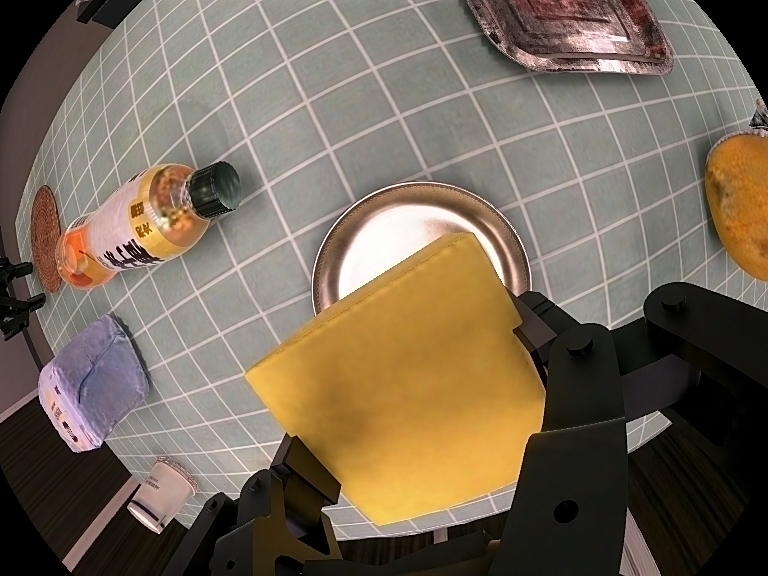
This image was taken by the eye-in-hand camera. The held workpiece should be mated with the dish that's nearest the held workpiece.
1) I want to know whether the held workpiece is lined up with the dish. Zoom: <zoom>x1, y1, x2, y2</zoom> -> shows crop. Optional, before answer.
<zoom>200, 130, 610, 540</zoom>
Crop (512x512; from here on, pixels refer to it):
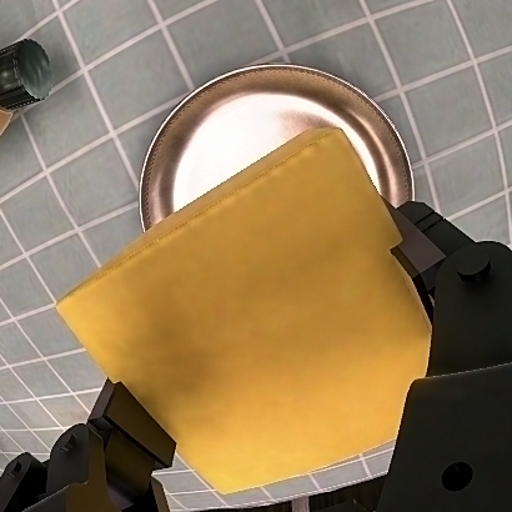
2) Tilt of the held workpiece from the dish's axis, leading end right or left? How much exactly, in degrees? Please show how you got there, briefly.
Leading end at (275, 259)
50 mm back along its center line: (271, 326)
If it were straight, that would be at (281, 341)
The difference has a component of 8.2 px left
At about 3.93 px/mm, that's 8.2 / 3.93 = 2.1 mm
Its back end leans asin(2.1 / 50) = 2° that way, so its leading end points right
Final answer: Right, 2 deg
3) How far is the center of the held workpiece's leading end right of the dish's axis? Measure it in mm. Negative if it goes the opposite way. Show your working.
Leading end at (275, 259), dish at (277, 211)
Gap along the axis ≈ 40.2 mm
Pushed straight in, it lands at (272, 223)
Its miss has a component of 6.3 px left
Scale that way ≈ 2.08 px/mm
Offset = 6.3 / 2.08 = 3.0 mm
Final answer: -3.0
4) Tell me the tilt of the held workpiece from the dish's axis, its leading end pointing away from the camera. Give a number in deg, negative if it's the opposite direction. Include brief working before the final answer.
Leading end at (275, 259)
50 mm back along its center line: (271, 326)
If it were straight, that would be at (281, 341)
The difference has a component of 15.4 px toward the camera
At about 3.06 px/mm, that's 15.4 / 3.06 = 5.0 mm
Its back end leans asin(5.0 / 50) = 6° that way, so its leading end points away from the camera
Final answer: +6
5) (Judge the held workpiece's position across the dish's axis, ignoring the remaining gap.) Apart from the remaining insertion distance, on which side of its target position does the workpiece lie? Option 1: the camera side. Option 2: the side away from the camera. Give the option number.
2
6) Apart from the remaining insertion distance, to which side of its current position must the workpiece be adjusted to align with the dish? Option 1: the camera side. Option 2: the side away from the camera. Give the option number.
1
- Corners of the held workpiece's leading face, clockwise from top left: (150, 227), (309, 128), (396, 286), (245, 363)
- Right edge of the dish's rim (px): (409, 195)
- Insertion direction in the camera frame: [0.08, -0.27, 0.96]
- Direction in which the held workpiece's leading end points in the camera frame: [0.14, -0.18, 0.97]
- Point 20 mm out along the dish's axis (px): (279, 225)
